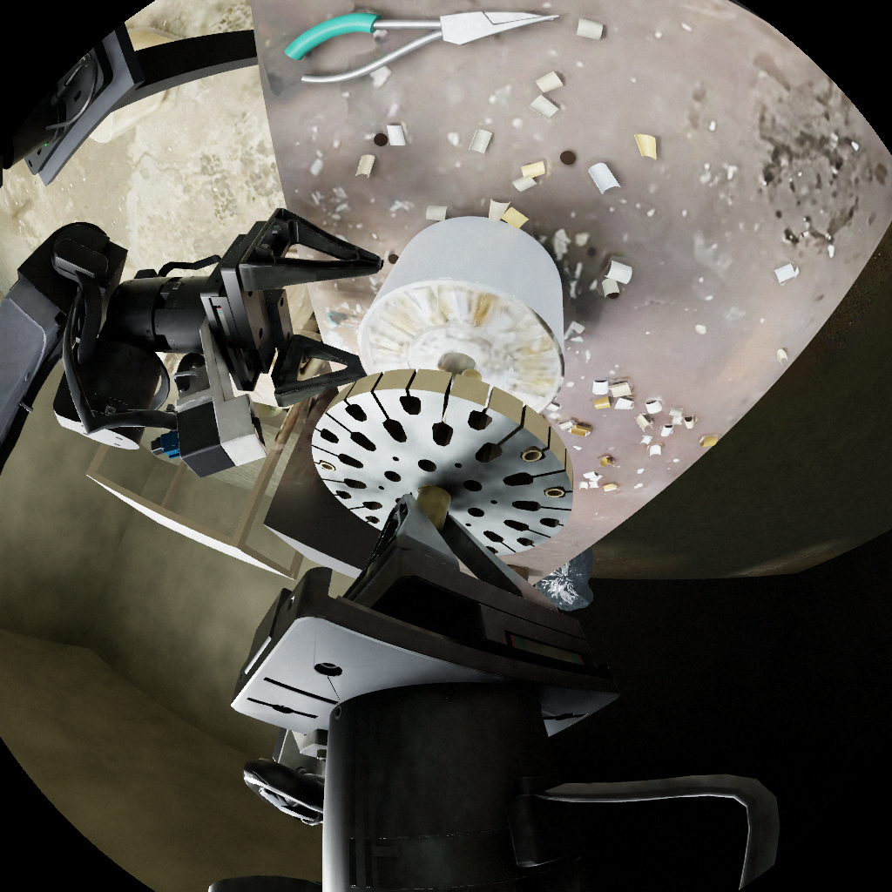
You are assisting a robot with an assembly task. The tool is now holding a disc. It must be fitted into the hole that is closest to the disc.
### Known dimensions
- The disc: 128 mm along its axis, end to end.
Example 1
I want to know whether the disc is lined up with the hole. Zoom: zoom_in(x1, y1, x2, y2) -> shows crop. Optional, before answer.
zoom_in(390, 320, 530, 460)
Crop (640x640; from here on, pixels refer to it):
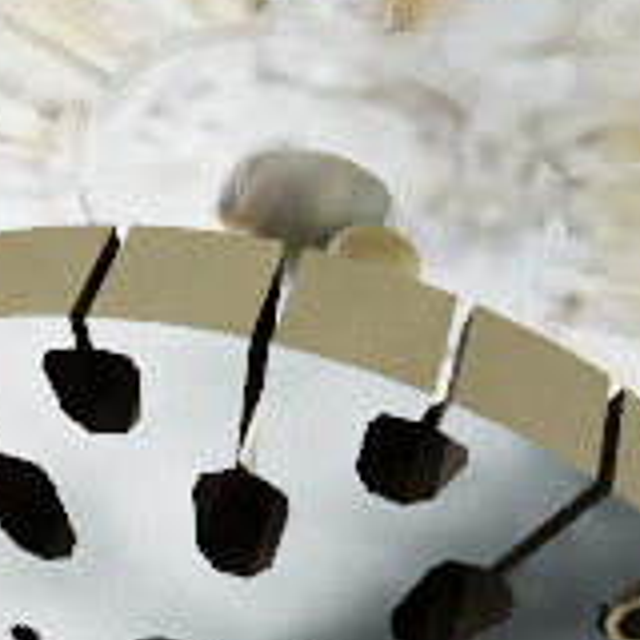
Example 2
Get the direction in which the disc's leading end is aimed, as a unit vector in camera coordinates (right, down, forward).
[0.24, -0.73, 0.64]
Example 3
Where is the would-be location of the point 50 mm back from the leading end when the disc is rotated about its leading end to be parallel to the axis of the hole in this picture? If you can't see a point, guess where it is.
[307, 567]
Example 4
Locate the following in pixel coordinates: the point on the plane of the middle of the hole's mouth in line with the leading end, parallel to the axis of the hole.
[378, 242]
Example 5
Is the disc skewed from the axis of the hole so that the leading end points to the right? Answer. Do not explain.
Yes
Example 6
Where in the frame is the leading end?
[374, 261]
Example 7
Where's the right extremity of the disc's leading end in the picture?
[421, 274]
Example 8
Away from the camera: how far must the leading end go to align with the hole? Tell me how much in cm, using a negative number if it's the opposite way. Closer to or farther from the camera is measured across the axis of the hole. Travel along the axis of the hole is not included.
-0.19
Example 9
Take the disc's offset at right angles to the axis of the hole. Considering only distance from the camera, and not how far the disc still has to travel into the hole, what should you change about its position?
Move it closer to the camera
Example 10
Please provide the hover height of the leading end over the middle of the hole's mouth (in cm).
0.36 cm
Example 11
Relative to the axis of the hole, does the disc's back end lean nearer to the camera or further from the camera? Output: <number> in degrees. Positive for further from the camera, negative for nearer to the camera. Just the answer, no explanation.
-10
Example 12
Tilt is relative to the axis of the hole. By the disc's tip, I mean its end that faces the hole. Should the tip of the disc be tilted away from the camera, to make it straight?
No
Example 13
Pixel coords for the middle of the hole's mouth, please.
[310, 217]
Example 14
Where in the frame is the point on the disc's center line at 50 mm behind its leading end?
[294, 520]
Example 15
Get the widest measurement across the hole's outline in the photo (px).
184 px
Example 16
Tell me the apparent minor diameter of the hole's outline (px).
122 px
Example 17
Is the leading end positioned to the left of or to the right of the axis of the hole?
Right
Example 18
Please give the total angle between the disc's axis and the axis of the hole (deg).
10 degrees
